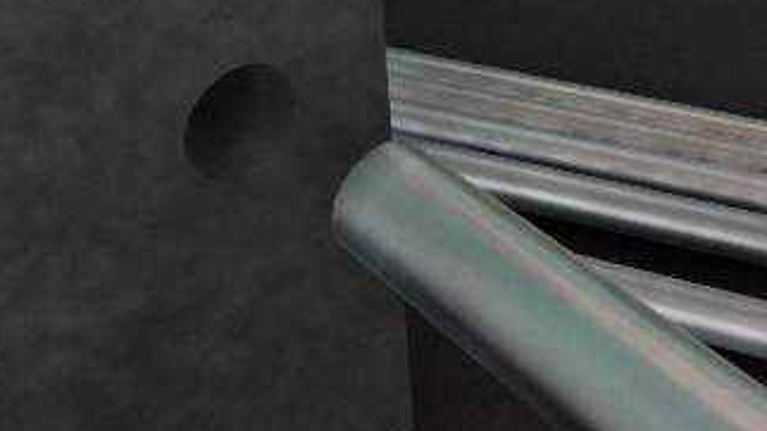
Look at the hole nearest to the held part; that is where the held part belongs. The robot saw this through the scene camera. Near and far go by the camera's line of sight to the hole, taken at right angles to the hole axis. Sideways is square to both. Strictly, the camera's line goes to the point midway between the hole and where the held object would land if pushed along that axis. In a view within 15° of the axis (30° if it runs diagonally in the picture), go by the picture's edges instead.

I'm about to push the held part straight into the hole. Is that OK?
No. Move the held part 3.1 mm down in the image and 2.6 mm toward the camera. Then guide it straight in.
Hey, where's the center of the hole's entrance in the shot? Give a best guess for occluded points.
x=241, y=122
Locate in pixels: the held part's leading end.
x=380, y=194
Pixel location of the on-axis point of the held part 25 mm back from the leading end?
x=590, y=356
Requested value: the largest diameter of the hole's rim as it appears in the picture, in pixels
132 px
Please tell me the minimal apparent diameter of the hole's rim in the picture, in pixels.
91 px
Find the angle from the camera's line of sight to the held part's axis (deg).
53 deg
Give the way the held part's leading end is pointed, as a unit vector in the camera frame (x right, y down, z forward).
[-0.64, -0.39, 0.66]
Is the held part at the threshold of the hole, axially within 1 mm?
No
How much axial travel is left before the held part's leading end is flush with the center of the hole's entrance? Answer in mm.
17.1 mm
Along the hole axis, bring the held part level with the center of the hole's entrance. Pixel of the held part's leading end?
x=275, y=110
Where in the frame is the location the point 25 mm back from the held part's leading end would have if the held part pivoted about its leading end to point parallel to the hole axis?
x=588, y=361
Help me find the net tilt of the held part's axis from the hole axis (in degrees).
1 deg
